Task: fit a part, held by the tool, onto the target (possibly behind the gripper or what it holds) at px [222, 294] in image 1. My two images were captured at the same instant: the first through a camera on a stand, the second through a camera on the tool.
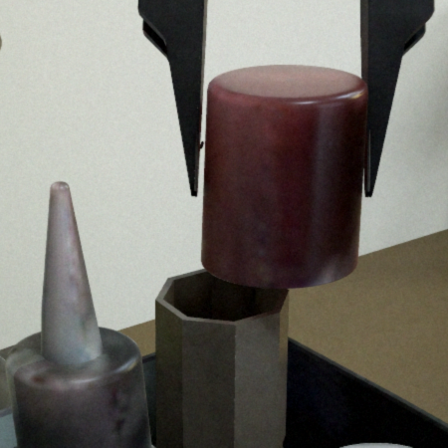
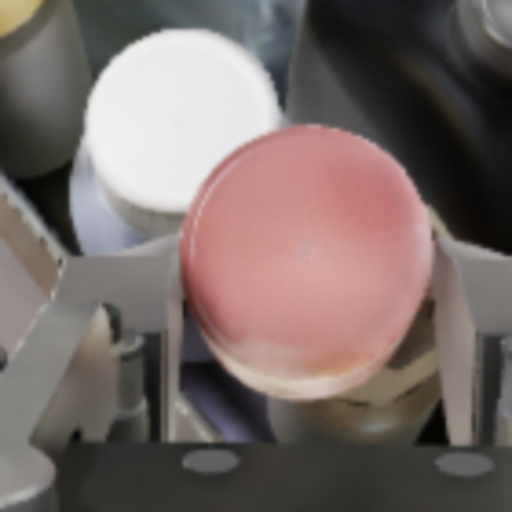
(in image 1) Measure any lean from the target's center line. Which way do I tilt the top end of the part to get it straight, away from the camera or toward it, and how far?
Toward the camera, 5 degrees
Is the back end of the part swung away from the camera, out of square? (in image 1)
Yes
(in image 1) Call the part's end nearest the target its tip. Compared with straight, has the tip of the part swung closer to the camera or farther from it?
closer
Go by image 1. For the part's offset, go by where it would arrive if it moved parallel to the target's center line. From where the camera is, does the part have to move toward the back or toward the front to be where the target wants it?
front
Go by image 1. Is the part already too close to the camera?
No
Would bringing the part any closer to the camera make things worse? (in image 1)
No
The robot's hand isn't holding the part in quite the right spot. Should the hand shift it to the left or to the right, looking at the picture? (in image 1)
It should shift it to the left.
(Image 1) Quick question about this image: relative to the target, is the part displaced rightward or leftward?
It's displaced rightward.
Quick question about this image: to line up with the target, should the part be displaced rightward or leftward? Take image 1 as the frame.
It should be displaced leftward.
